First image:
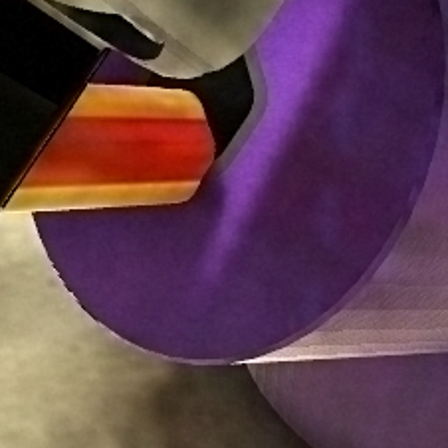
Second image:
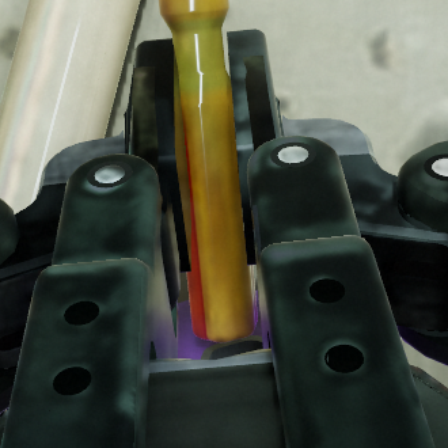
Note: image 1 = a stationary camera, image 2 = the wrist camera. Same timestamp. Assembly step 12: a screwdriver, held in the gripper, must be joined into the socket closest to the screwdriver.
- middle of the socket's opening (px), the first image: [197, 95]
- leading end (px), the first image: [176, 144]
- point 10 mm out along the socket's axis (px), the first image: [130, 80]
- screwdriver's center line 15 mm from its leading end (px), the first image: [61, 145]
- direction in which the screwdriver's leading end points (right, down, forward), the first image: [0.68, -0.05, 0.73]
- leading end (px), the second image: [226, 332]
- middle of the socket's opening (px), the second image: [246, 361]
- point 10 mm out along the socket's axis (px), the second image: [242, 310]
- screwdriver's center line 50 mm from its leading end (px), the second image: [197, 47]
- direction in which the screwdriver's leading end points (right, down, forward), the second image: [0.09, 0.97, 0.22]
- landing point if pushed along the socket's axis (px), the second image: [227, 349]
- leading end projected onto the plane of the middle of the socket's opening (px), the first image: [199, 148]
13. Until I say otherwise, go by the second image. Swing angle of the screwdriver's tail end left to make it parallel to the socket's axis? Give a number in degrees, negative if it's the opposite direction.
-0.6
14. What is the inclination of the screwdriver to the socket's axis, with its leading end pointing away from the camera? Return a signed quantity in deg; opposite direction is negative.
-7.3
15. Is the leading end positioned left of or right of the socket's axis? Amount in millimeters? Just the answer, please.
left, 3 mm
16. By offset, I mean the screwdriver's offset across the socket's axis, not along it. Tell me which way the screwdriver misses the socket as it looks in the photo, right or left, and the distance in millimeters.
Left, 3 millimeters
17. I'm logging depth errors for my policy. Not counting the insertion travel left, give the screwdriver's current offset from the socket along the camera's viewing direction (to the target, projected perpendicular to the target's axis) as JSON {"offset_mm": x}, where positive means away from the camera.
{"offset_mm": 5}
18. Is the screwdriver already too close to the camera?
No
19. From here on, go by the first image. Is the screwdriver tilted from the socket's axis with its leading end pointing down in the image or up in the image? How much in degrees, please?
up, 7.2°
